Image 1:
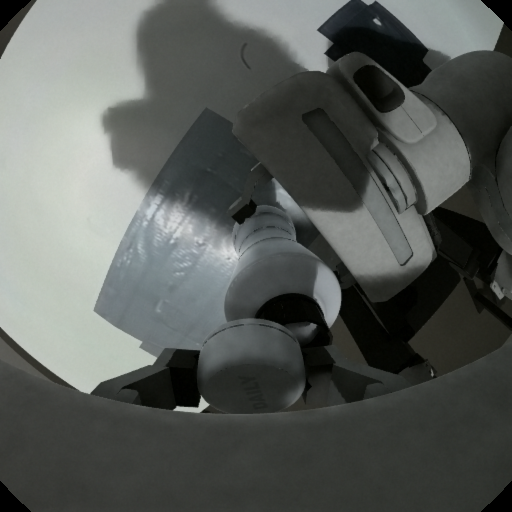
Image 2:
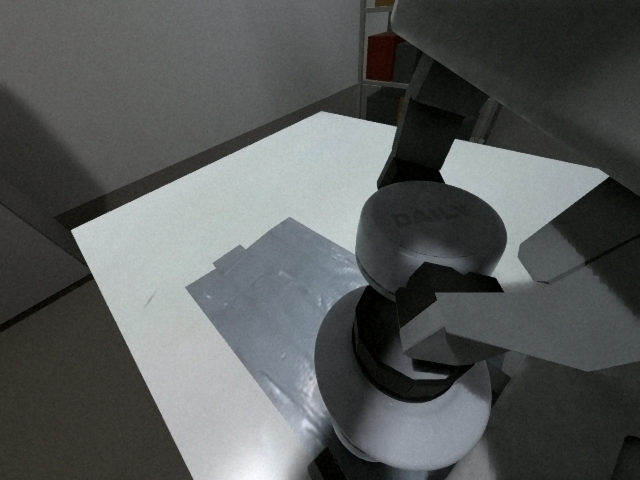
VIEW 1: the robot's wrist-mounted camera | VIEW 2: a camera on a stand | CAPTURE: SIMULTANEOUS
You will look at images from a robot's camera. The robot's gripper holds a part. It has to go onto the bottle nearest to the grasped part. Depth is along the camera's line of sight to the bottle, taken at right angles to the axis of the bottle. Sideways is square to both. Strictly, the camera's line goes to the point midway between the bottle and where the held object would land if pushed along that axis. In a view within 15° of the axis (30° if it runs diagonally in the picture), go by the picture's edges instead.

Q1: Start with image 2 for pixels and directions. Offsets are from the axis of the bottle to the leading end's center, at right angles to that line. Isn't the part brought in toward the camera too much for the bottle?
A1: No
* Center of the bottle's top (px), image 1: (295, 349)
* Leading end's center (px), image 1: (250, 356)
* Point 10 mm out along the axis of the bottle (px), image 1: (300, 365)
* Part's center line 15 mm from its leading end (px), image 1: (251, 385)
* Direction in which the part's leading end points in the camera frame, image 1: [-0.04, -0.37, 0.93]
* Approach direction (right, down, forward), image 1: [-0.06, -0.38, 0.92]
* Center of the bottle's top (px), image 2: (413, 320)
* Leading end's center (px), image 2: (414, 256)
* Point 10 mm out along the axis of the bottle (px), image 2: (421, 304)
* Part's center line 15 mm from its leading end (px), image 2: (426, 223)
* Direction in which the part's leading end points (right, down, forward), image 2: [0.07, 0.70, 0.71]
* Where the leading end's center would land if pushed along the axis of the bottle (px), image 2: (411, 266)
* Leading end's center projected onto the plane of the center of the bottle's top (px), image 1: (250, 346)
